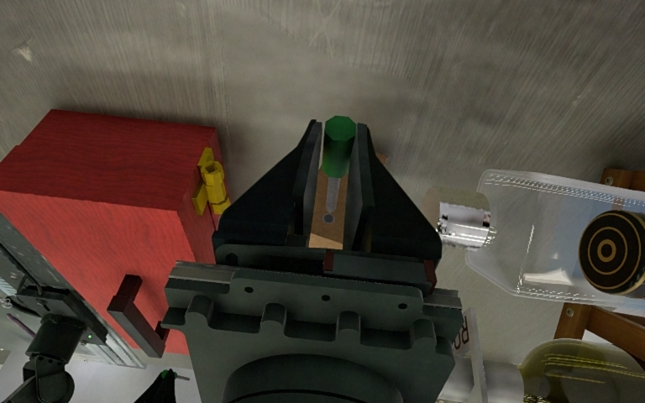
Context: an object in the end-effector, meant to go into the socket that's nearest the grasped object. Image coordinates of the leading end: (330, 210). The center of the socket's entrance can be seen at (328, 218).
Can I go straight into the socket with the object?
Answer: Not yet. Swing the object's rear end 10° farther from the camera, pivoting on its leading end. Move the object 6.6 mm farther from the camera. Then slide it straight in.
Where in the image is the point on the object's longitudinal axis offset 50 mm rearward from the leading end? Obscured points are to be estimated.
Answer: (336, 164)
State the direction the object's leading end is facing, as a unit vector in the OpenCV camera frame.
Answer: [-0.04, 0.48, 0.87]
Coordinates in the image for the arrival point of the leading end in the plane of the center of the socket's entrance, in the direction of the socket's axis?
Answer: (328, 226)
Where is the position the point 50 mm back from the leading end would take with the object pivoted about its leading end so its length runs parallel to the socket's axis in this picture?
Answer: (337, 151)
